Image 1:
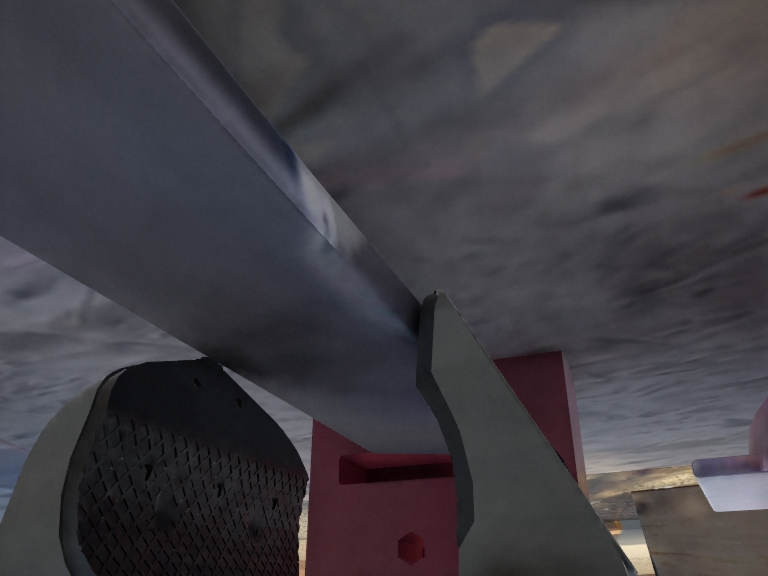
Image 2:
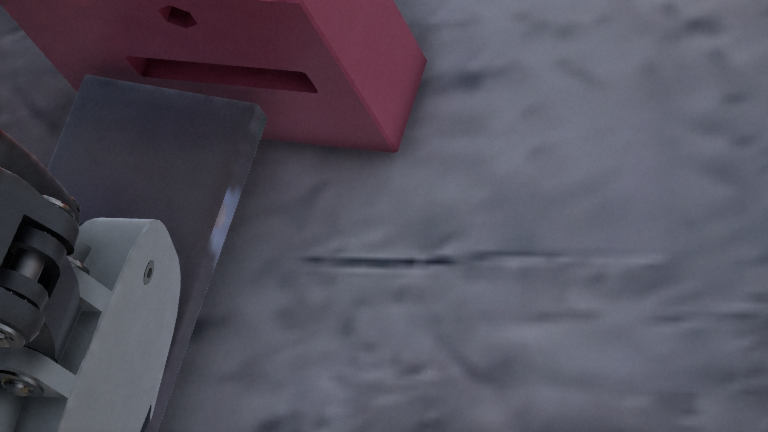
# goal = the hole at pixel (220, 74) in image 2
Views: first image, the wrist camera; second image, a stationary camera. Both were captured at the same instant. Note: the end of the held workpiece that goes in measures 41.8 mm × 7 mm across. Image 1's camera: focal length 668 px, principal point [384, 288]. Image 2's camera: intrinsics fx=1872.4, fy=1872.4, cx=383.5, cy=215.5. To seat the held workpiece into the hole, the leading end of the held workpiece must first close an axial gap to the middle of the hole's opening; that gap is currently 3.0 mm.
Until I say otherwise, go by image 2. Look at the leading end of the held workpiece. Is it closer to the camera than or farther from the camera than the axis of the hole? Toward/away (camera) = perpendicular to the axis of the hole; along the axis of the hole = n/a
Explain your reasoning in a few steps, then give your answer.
Image 2: leading end at [176, 92], hole at [220, 74]
Image 1: leading end at [446, 442], hole at [409, 464]
Let g be the gap along the axis, d the offset away from image 2's camera, and s the offset to the right in image 2
s ≈ -7.2 mm
In image 2 it looks 6.9 mm out along the axis: 0.91 g + 0.42 d = 6.9
In image 1 it looks -9.8 mm across the axis (down is positive): -1.0 d - 0.02 s = -9.8
Solving: g = 3.0 mm, d = 9.9 mm
Answer: farther
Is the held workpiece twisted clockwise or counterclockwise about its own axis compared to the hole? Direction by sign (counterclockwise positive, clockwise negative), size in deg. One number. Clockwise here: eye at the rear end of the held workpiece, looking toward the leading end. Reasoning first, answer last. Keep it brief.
Across its leading end, its midline runs from [90, 79] to [264, 106]
Matched to the hole, that would run from [94, 84] to [262, 102]
So it's rolled about 5° clockwise
Answer: -5
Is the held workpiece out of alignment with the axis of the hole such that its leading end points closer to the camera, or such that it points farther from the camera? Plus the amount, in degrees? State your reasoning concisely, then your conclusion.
If it were straight, the held workpiece would be seen about 66° from end-on
It's seen about 67° from end-on
Its rear end leans 67 - 66 = 1° farther from the camera, so its leading end points closer to the camera
Answer: closer, 1°
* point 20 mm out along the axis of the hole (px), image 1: [382, 447]
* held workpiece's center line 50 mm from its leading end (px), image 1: [376, 384]
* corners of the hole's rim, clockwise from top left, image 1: [339, 455], [485, 442], [487, 474], [338, 485]
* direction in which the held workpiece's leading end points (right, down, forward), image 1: [0.37, 0.43, 0.83]
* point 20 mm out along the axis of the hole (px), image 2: [189, 157]
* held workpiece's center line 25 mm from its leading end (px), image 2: [136, 196]
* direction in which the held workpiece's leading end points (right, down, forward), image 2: [0.29, -0.88, 0.37]
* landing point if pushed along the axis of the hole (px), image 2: [181, 80]
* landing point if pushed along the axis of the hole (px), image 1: [449, 444]
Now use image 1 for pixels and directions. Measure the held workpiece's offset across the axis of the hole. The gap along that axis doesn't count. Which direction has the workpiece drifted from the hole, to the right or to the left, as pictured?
It has drifted to the right.
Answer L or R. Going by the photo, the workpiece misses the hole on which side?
R
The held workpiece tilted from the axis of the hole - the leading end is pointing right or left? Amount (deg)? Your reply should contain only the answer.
0°
